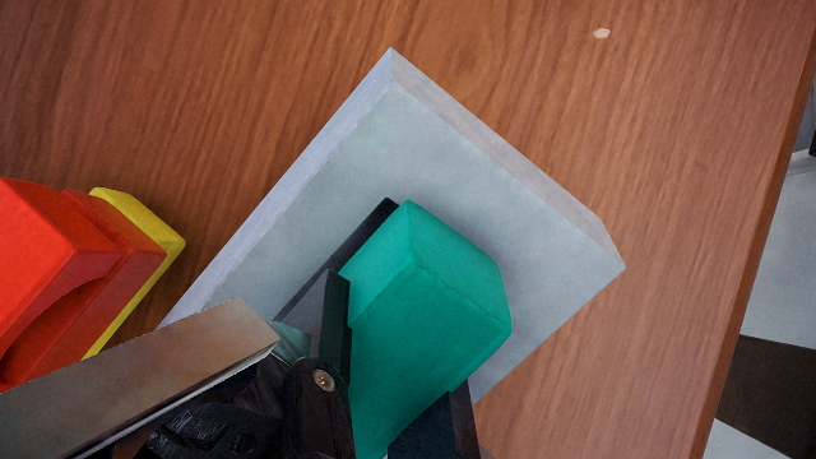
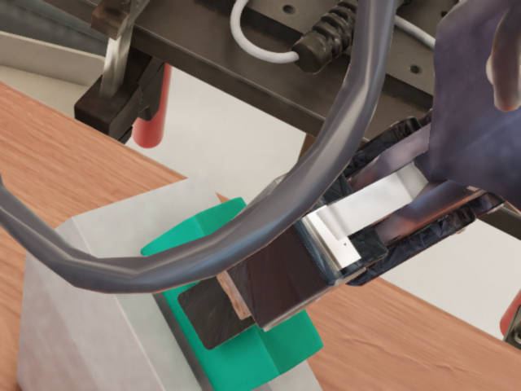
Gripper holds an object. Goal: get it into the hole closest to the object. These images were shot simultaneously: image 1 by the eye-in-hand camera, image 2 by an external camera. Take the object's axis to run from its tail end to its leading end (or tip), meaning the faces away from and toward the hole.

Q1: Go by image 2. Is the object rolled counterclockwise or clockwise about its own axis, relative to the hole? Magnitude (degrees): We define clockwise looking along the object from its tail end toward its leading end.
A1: counterclockwise, 0.9°

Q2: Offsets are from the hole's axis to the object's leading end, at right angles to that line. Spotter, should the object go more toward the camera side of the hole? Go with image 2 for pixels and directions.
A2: Yes

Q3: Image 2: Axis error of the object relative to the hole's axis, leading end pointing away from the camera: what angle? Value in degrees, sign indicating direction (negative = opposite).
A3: 1.1
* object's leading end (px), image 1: [375, 312]
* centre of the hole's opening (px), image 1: [355, 319]
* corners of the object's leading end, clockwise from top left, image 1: [406, 193], [499, 262], [348, 413], [258, 359]
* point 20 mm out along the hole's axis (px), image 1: [352, 370]
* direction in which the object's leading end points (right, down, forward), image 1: [-0.02, -0.47, 0.88]
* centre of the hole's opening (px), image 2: [205, 330]
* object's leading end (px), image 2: [204, 313]
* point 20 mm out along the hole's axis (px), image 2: [244, 307]
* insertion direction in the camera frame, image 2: [-0.68, 0.44, 0.58]
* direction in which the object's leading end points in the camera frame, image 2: [-0.67, 0.43, 0.60]
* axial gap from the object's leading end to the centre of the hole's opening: 1 mm
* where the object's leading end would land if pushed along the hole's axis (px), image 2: [202, 314]
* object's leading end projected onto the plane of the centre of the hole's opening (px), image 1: [375, 309]
